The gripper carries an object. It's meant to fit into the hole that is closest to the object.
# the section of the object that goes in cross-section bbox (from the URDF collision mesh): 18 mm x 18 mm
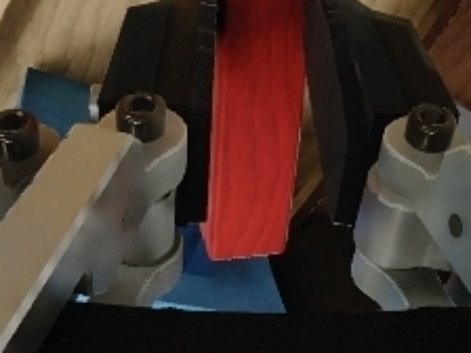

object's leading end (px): (239, 237)
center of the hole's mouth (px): (172, 242)
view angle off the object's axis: 51.9°
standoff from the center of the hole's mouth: 10 mm
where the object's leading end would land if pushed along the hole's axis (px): (223, 265)
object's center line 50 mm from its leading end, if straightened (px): (333, 56)
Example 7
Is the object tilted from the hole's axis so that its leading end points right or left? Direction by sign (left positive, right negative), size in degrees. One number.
-18.6
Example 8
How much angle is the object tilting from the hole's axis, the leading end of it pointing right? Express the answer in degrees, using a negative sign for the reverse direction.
18.6
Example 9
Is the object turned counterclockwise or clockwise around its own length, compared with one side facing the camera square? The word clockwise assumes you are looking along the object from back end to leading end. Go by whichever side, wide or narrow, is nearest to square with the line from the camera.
counterclockwise
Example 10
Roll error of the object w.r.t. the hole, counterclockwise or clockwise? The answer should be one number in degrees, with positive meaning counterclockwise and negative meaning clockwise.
0.8
